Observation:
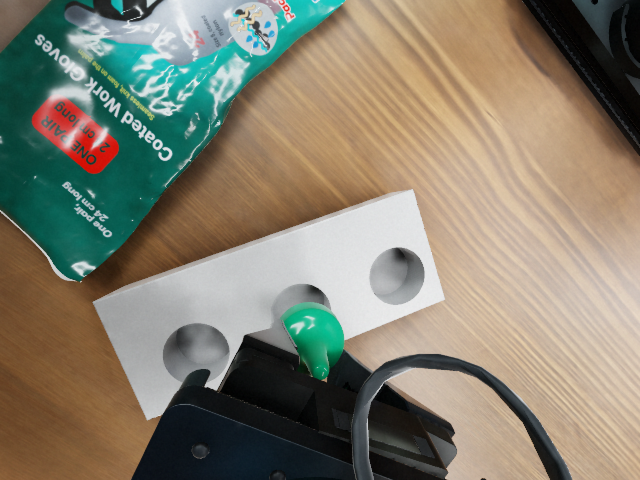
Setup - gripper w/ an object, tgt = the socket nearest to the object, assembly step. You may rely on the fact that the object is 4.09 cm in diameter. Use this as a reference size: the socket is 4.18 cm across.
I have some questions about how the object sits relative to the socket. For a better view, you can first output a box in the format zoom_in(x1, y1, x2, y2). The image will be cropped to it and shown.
zoom_in(200, 260, 370, 430)
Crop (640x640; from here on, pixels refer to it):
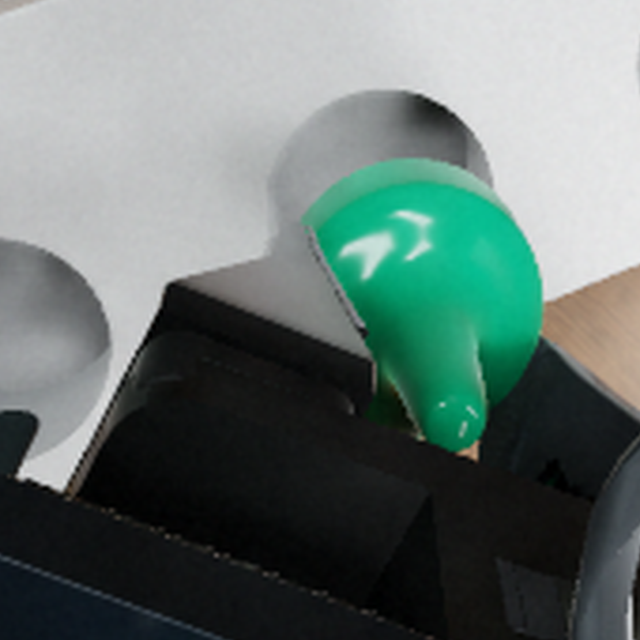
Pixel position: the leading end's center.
[406, 281]
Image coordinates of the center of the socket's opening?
[381, 201]
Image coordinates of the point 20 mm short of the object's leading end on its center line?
[422, 332]
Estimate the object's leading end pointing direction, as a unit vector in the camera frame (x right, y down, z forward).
[-0.16, -0.06, 0.98]
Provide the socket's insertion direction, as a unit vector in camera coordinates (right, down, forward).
[-0.16, -0.09, 0.98]
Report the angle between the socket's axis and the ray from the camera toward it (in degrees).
19.5
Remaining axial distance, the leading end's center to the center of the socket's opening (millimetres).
22.6 mm
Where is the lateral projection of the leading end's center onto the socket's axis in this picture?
[394, 247]
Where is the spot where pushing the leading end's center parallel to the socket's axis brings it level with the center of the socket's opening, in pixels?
[391, 232]
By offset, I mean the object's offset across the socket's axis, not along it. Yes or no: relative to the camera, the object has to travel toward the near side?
Yes
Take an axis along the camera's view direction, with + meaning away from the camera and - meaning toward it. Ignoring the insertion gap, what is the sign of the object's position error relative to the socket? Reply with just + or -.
+
